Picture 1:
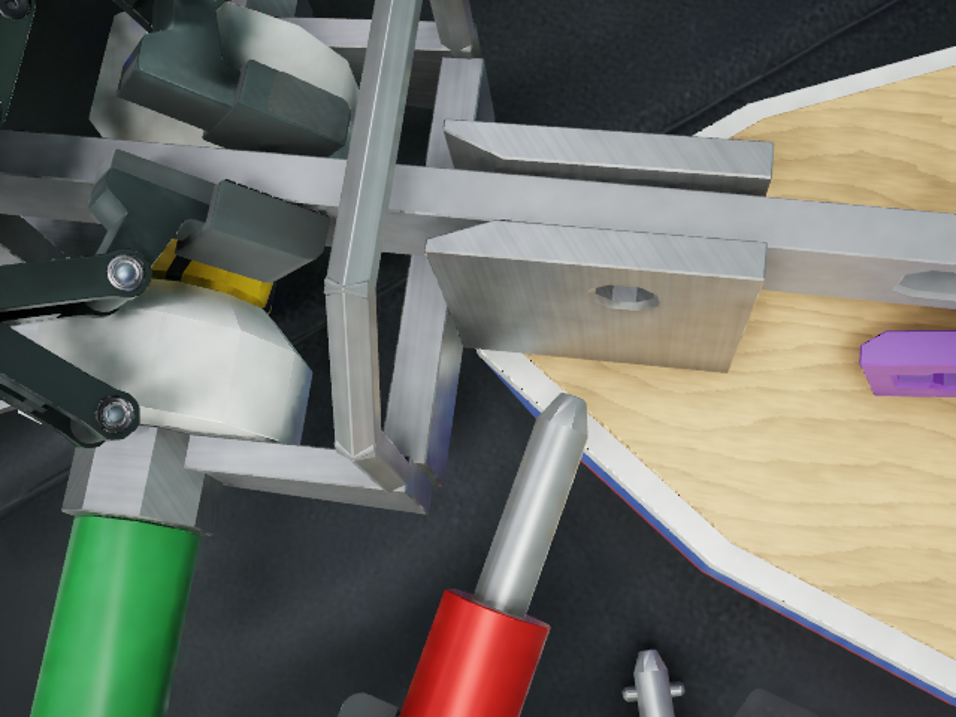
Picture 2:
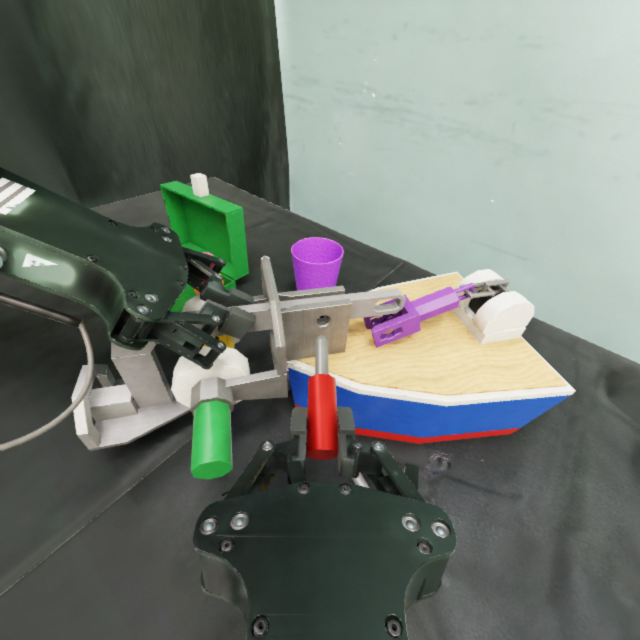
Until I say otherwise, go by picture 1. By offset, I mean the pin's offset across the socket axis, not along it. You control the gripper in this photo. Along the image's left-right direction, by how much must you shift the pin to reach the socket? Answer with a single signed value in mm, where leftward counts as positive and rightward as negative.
-6 mm
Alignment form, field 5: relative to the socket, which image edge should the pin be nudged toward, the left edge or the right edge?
Right edge
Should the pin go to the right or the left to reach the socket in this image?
The right
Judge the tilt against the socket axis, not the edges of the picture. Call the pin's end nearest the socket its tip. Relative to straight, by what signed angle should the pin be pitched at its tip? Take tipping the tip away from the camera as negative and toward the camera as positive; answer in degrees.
-7°
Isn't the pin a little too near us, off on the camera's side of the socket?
Yes
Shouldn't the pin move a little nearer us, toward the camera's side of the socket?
No
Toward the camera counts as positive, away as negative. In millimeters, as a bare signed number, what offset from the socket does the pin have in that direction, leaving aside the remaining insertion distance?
2
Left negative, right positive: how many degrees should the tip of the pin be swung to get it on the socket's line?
-13°
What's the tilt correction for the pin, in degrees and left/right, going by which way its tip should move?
13° left
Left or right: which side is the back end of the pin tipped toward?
Left
